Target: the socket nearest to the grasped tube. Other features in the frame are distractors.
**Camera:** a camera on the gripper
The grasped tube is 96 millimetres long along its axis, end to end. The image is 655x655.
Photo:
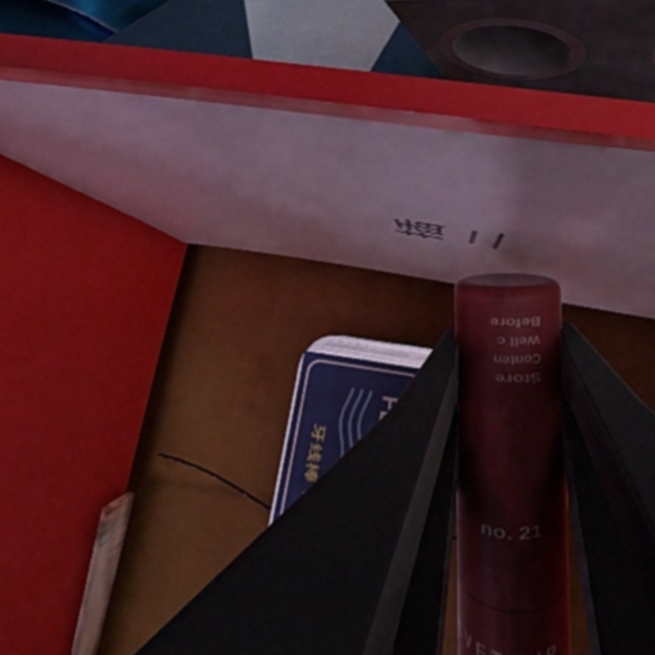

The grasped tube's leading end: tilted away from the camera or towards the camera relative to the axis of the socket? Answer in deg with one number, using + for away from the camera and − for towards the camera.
-6
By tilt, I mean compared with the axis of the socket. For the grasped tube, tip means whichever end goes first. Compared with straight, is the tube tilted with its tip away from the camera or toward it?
It's tilted with its tip toward the camera.
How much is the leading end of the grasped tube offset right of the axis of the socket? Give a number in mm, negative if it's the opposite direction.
4
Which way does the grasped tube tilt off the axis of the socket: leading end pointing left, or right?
left
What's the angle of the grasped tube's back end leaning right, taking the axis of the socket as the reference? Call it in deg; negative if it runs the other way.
7
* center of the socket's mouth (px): (511, 53)
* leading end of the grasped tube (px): (506, 279)
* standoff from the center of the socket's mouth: 51 mm
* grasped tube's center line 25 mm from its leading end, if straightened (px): (493, 403)
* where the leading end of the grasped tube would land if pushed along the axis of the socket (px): (530, 54)
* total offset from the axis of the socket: 4 mm
